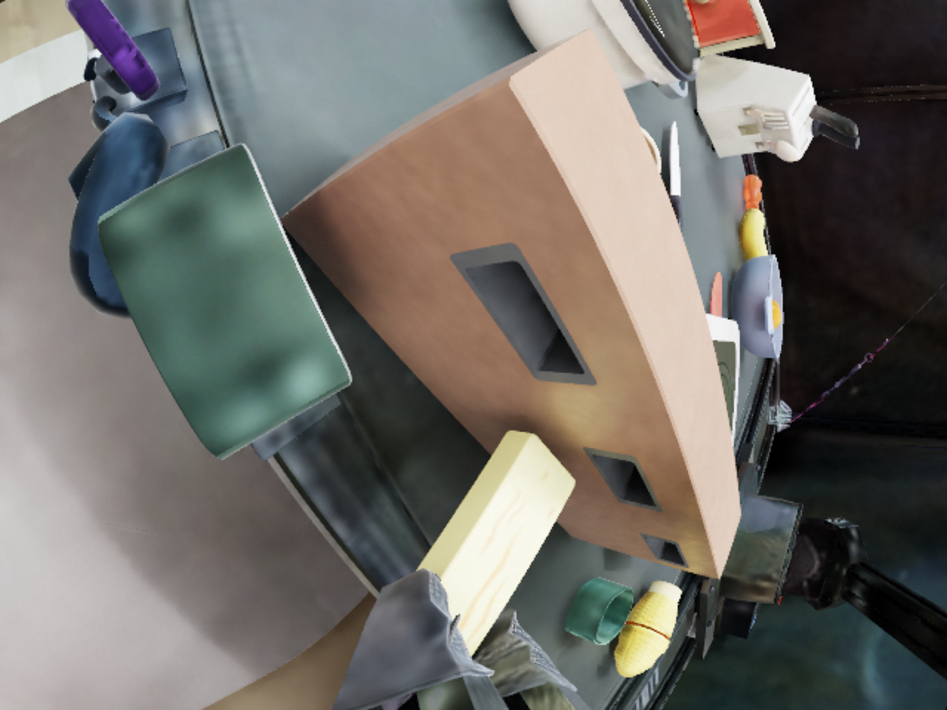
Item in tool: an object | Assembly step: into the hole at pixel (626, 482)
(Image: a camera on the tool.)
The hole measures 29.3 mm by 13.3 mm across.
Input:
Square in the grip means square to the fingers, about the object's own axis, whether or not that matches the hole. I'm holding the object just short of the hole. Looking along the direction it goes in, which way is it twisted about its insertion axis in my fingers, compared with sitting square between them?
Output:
Counterclockwise
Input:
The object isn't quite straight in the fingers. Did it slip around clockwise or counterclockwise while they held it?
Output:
It slipped around counterclockwise, 8 degrees.
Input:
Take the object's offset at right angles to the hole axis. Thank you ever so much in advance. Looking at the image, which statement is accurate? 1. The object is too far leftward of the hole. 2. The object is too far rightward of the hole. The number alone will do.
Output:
1
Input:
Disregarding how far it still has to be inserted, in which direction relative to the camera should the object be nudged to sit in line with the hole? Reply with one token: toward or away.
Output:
away
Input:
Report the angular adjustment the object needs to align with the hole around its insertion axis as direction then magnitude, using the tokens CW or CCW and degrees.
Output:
CW 6
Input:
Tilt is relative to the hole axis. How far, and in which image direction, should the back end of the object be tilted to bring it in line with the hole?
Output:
2° to the right
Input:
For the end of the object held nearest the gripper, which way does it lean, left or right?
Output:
left
